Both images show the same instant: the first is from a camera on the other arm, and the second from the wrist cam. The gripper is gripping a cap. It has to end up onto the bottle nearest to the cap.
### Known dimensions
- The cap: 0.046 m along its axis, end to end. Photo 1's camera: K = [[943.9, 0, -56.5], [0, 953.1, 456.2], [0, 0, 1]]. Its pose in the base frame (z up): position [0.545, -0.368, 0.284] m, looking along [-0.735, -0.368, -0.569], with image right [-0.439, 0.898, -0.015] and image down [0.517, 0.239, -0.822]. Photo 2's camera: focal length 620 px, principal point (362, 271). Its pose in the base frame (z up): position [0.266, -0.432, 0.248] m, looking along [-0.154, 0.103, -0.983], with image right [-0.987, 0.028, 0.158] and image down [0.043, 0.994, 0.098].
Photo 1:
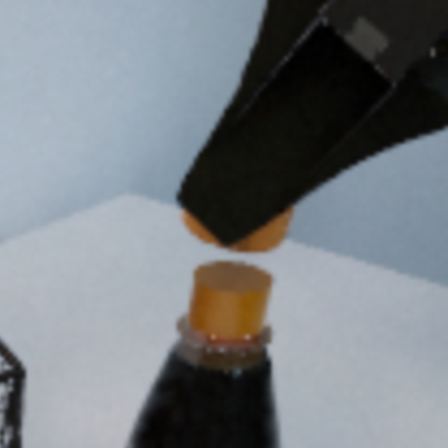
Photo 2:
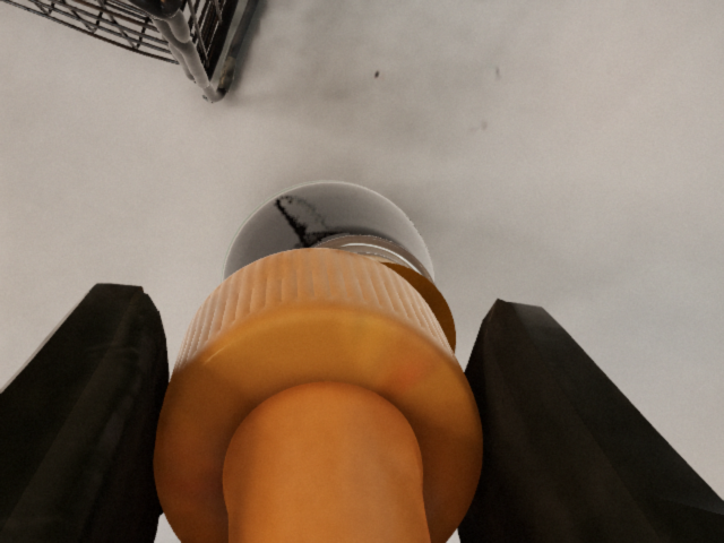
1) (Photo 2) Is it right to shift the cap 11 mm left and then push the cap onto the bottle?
Not yet. That move goes the wrong way. Swing the cap's back end 3° right and 9° toward the top of the picture, pivoting on its leading end. Move the cap 11 mm right. Then guide it straight on.
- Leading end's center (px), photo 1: (232, 227)
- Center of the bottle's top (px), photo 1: (233, 276)
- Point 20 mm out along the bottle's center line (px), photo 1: (243, 216)
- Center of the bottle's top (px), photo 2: (377, 343)
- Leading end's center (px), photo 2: (315, 375)
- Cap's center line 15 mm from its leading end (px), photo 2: (320, 440)
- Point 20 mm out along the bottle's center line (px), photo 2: (406, 378)
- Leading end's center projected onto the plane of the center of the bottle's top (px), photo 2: (303, 340)
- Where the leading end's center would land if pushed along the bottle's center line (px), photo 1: (221, 289)
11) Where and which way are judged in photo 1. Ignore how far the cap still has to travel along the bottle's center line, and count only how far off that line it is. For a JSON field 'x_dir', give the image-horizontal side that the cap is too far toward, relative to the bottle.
left
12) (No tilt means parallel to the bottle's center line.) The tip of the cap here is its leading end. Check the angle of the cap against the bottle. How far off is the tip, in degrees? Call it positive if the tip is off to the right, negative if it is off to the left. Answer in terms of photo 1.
-8°
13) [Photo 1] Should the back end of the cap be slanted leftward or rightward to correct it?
It should be slanted leftward.
